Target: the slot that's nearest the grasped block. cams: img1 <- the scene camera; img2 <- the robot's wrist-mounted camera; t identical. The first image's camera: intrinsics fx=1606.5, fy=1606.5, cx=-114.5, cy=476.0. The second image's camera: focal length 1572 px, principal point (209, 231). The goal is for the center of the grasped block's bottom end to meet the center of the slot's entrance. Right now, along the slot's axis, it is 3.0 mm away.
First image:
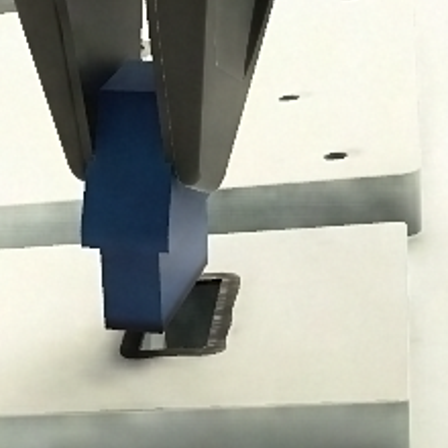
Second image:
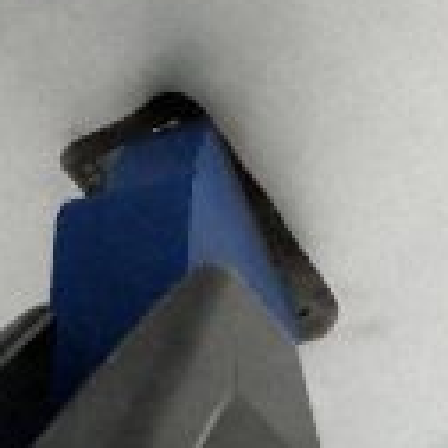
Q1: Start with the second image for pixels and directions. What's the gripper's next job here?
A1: Tilt the grasped block's tail end 4° to the right, pivoting on its leading end. Turn it 10° anticlockwise, as seen from its tail end. Shift the grasped block 0.8 mm to the left and 2.5 mm further from the camera. Then push it straight in.
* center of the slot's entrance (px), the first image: (181, 313)
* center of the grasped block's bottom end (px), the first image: (158, 295)
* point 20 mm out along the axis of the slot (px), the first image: (165, 143)
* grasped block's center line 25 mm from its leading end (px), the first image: (148, 78)
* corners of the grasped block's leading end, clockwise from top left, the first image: (154, 259), (208, 263), (162, 334), (104, 328)
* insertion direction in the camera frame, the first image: [0.17, 0.87, 0.46]
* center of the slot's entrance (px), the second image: (204, 238)
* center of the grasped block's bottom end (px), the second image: (216, 234)
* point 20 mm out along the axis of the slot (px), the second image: (173, 410)
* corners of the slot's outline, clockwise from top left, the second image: (89, 162), (176, 116), (313, 311), (228, 349)
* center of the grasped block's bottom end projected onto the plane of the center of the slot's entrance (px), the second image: (219, 212)
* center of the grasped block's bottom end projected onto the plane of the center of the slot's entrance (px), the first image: (160, 319)
